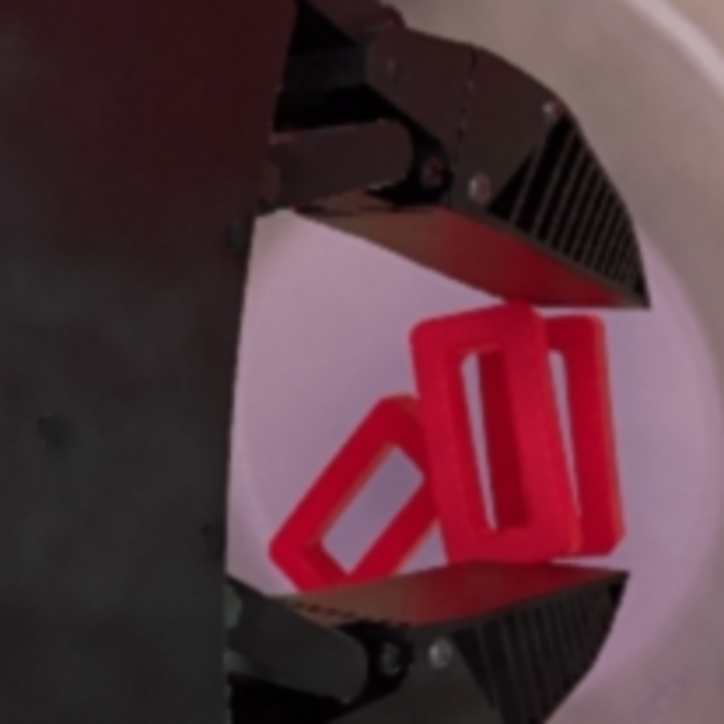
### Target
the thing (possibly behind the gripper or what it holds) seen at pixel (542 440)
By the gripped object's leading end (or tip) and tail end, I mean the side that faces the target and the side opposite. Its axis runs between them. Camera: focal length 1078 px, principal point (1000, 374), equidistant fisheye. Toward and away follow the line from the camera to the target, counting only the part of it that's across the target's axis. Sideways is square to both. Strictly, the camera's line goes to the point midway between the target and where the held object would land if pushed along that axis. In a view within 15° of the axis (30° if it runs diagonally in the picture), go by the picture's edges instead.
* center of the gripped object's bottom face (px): (502, 439)
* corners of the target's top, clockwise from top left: (471, 322), (593, 311), (618, 558), (497, 564)
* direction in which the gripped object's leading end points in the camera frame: [-0.17, 0.08, 0.98]
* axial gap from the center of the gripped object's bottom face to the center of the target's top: 3.6 mm
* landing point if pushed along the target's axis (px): (508, 437)
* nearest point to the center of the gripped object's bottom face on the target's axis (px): (537, 443)
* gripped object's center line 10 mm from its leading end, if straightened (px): (485, 446)

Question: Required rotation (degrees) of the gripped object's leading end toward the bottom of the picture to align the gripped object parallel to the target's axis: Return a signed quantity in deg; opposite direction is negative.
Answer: -7

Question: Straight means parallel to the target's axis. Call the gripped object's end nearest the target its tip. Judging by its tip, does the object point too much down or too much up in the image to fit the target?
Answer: down

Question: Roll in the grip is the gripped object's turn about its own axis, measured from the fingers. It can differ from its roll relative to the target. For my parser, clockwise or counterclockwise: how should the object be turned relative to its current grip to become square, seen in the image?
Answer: clockwise

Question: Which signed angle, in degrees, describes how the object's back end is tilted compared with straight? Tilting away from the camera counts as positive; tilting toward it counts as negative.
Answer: -4°

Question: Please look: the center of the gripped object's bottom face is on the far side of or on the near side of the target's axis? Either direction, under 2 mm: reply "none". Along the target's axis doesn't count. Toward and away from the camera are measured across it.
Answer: far side

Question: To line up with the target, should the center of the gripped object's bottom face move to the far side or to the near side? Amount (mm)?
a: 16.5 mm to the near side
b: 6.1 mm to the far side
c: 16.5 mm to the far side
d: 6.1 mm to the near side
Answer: d

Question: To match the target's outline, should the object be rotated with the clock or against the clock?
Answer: with

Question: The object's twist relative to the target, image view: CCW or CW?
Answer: CCW
